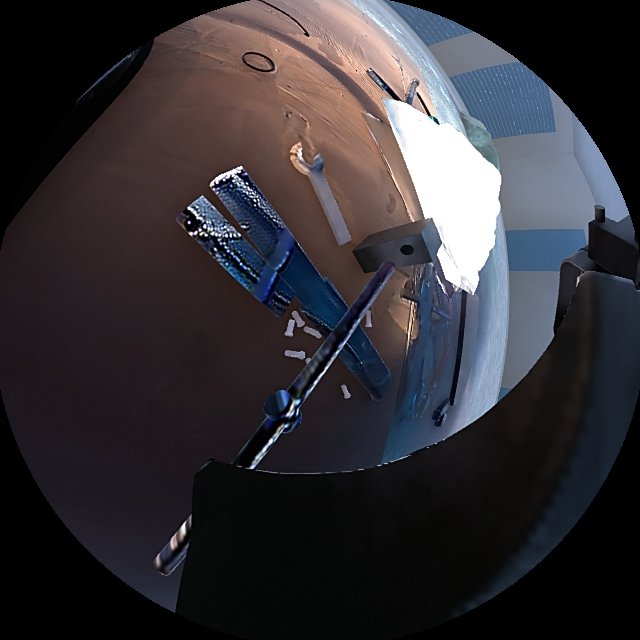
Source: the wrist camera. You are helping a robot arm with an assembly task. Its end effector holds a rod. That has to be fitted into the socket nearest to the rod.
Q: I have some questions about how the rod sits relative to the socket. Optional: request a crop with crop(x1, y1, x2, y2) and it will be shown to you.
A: crop(340, 220, 440, 320)
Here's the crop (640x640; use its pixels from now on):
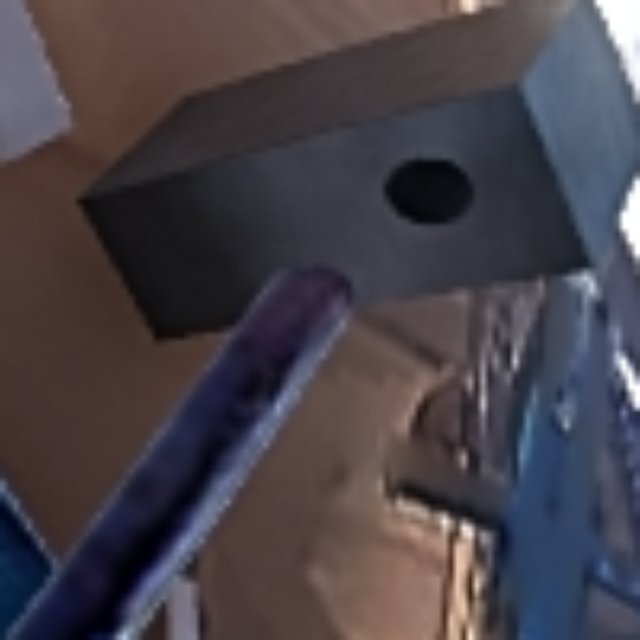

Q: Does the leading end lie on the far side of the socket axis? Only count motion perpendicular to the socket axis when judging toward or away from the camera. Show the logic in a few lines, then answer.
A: Leading end at (312, 292), socket at (429, 191)
Gap along the axis ≈ 20.6 mm
Pushed straight in, it lands at (388, 191)
Its miss has a component of 24.1 px away from the camera
Scale that way ≈ 7.64 px/mm
Offset = 24.1 / 7.64 = 3.2 mm
=> yes

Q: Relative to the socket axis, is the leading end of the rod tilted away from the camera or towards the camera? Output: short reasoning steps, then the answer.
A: Leading end at (312, 292)
30 mm back along its center line: (185, 484)
If it were straight, that would be at (164, 484)
The difference has a component of 12.2 px towards the camera
At about 7.85 px/mm, that's 12.2 / 7.85 = 1.6 mm
Its rear end leans asin(1.6 / 30) = 3° that way, so its leading end points away from the camera
=> away

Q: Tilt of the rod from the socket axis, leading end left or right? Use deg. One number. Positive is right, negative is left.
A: -2

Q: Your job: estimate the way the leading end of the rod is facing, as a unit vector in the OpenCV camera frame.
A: [0.54, -0.67, 0.51]
